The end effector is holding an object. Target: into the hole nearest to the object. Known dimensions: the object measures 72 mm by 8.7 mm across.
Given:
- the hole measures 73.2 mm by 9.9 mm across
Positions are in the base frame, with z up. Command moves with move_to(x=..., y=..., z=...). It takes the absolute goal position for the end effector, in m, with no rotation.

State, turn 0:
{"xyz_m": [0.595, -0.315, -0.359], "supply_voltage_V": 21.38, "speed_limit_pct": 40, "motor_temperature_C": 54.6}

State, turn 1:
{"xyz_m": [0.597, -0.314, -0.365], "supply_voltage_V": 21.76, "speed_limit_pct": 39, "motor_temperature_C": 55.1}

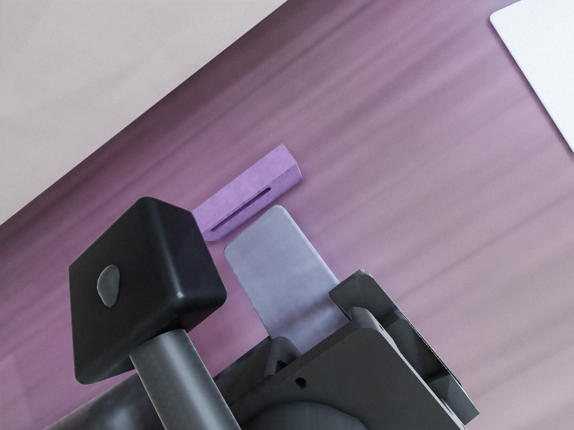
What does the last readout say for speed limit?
39%

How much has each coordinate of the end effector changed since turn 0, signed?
[0.002, 0.001, -0.006]
